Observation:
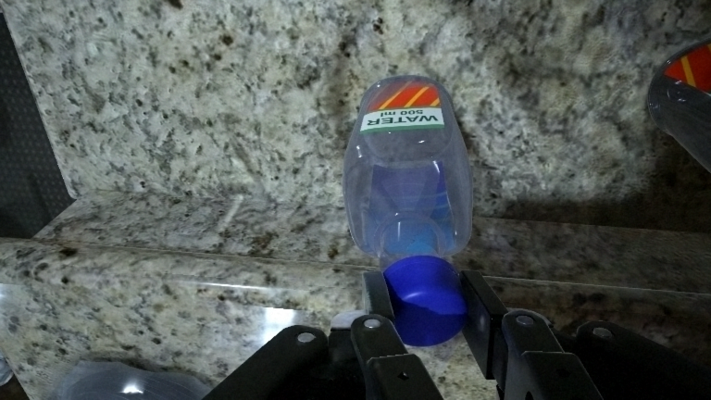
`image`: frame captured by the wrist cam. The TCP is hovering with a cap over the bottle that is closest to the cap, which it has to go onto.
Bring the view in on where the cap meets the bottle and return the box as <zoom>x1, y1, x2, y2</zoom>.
<zoom>350, 190, 500, 340</zoom>
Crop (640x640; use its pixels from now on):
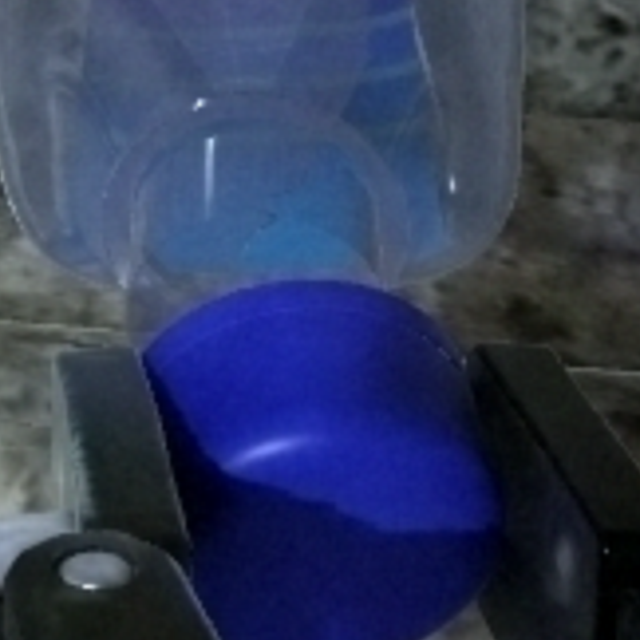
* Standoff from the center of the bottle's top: 15 mm
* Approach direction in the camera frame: [0.10, -0.52, 0.85]
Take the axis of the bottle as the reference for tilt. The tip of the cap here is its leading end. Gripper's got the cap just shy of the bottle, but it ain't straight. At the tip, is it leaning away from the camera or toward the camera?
Toward
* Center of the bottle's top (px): (255, 321)
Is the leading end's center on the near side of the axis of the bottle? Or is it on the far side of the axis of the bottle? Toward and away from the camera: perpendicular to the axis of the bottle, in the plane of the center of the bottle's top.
Near side
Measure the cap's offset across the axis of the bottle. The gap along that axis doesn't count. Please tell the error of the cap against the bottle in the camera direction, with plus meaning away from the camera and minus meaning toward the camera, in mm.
-3 mm
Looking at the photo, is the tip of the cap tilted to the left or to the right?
To the left.
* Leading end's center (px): (292, 406)
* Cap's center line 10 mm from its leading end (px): (309, 491)
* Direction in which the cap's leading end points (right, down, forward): [-0.03, -0.56, 0.83]
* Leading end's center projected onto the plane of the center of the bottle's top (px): (288, 298)
